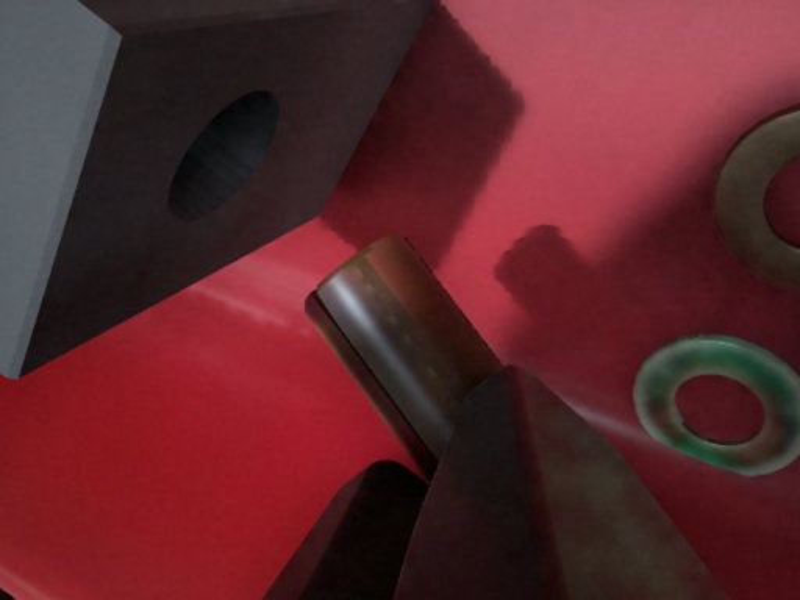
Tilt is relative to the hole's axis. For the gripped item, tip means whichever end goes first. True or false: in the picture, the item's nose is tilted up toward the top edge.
True
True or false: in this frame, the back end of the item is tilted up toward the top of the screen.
False
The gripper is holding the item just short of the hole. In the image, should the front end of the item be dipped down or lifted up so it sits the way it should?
down
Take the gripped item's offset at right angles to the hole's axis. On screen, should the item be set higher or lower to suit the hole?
higher
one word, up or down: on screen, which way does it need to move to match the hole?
up
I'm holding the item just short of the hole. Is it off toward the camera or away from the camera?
It's off away from the camera.
